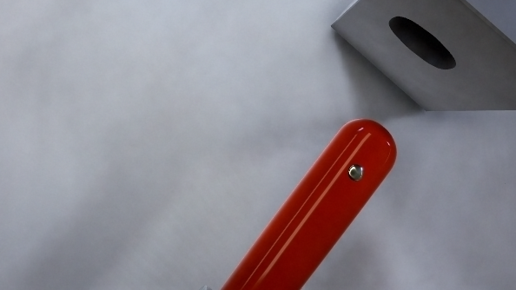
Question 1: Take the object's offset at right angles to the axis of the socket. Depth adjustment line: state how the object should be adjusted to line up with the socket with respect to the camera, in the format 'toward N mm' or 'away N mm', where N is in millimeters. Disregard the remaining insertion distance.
toward 3.6 mm
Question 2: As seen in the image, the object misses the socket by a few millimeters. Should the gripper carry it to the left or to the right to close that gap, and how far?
To the left, 6.4 mm
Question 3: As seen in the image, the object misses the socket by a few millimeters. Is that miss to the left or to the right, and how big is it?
To the right, 6.4 mm
